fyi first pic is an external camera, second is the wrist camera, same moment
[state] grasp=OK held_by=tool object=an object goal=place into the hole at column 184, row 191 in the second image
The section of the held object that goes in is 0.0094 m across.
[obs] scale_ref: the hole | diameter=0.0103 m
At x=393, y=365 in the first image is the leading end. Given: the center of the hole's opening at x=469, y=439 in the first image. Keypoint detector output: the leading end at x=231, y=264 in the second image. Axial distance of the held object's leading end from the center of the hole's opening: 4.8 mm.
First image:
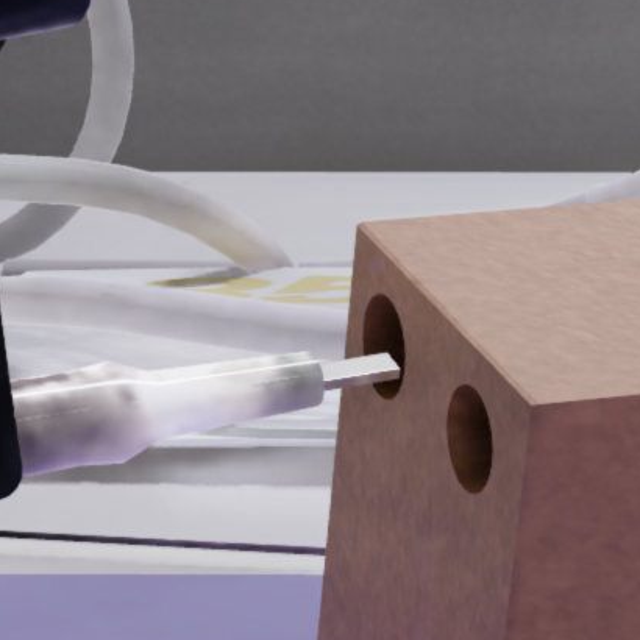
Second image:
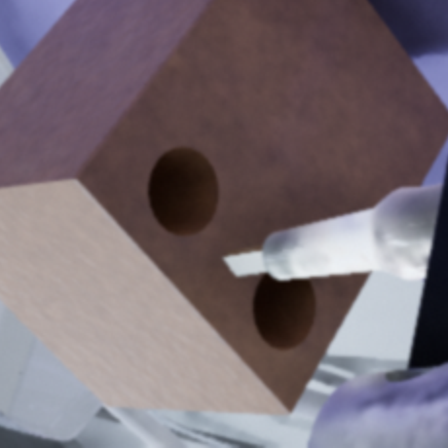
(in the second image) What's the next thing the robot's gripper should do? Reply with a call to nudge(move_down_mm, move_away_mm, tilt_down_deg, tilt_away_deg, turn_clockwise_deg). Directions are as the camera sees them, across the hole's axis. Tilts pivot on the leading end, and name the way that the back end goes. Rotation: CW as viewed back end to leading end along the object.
nudge(-8.7, -2.5, 4, 1, 0)
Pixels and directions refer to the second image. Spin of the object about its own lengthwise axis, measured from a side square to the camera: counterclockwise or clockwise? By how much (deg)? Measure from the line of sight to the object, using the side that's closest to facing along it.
34° counterclockwise
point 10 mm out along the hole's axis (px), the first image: x=370, y=449
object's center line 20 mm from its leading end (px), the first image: x=198, y=398
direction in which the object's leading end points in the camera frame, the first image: [0.90, -0.16, 0.41]
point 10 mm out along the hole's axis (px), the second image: x=240, y=185
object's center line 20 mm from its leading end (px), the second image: x=351, y=243
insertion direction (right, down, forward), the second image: [-0.74, 0.16, 0.65]
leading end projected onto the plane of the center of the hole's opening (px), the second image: x=204, y=265
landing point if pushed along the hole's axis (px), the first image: x=440, y=360
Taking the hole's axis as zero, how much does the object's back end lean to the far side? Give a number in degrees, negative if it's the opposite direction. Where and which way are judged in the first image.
-2
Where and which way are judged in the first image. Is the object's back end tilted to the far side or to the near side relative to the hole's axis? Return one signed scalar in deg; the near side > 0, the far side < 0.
2
